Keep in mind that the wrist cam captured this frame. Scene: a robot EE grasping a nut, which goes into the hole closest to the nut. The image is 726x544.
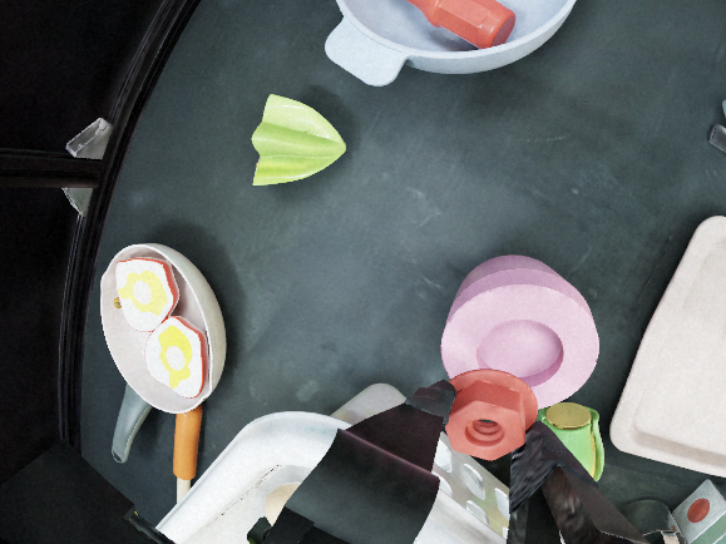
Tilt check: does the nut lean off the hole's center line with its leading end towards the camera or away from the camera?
Away
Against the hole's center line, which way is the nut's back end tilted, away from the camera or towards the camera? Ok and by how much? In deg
Towards, 4°
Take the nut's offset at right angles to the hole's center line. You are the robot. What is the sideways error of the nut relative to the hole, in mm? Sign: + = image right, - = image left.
-11 mm
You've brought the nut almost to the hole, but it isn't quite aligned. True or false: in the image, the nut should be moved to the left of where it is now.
False
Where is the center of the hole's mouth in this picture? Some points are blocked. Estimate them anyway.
(520, 356)
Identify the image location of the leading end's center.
(487, 407)
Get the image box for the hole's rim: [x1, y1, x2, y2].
[476, 319, 563, 388]
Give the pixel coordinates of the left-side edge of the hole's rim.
(476, 354)
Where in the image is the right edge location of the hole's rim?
(563, 356)
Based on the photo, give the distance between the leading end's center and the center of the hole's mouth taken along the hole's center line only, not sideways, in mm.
30 mm
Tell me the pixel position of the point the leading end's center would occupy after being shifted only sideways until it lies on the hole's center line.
(520, 410)
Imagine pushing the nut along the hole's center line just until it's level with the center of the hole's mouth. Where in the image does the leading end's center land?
(492, 354)
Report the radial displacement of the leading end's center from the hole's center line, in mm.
11 mm
